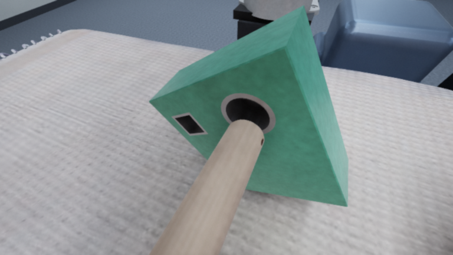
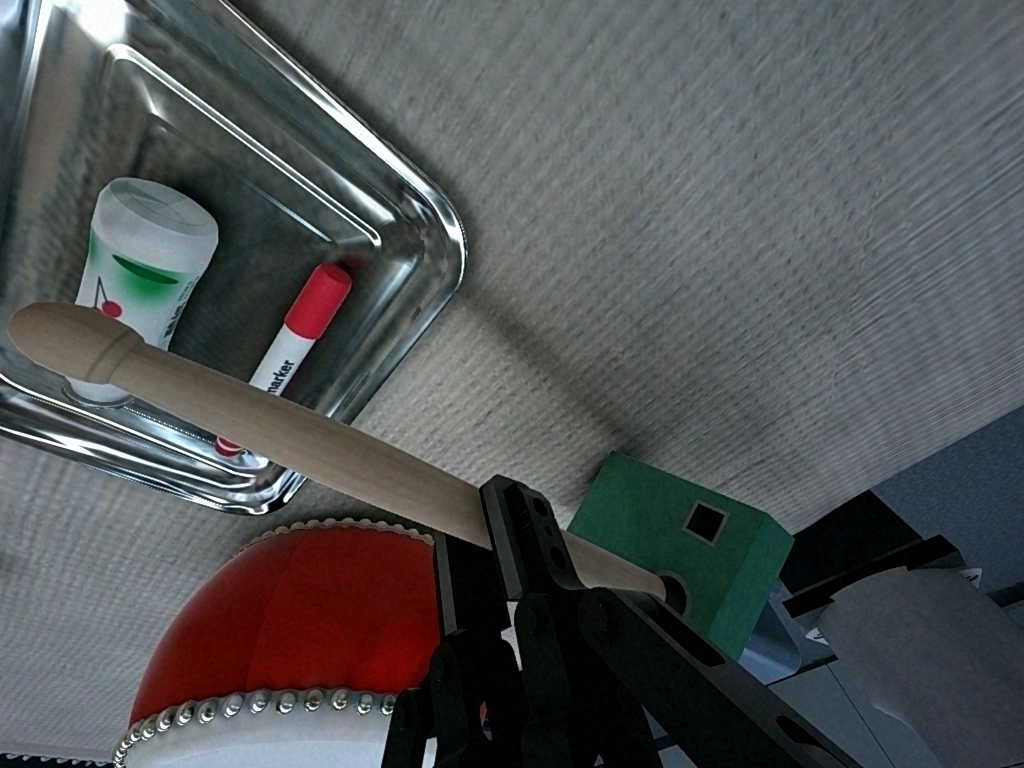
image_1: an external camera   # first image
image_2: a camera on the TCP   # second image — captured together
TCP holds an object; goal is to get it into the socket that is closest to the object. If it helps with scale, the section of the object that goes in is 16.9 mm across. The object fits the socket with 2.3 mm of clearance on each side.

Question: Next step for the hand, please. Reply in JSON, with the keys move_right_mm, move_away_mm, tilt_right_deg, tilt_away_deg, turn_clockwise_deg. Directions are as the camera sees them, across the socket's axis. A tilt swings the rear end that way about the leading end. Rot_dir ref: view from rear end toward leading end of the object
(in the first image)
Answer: {"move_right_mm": -3.2, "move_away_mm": -1.3, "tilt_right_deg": 2, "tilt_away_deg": 5, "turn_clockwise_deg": 0}
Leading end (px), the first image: x=247, y=131
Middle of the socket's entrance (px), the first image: x=246, y=116
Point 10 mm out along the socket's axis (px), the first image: x=239, y=132
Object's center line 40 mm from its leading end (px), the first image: x=203, y=219
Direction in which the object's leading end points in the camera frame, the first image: [0.42, -0.66, 0.62]
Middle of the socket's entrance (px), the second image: x=665, y=598
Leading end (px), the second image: x=651, y=592
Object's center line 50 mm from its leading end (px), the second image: x=595, y=568
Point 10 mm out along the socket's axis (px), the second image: x=654, y=592
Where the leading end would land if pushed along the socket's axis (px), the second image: x=659, y=596
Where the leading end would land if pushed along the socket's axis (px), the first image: x=252, y=120

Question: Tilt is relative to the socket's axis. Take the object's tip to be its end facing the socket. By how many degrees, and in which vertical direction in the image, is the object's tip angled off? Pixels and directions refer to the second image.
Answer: 3° up

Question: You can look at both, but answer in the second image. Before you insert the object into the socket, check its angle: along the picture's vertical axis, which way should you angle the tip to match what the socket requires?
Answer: Down

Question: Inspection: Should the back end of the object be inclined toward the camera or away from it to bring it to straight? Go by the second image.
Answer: The back end should be inclined 5° away from the camera.
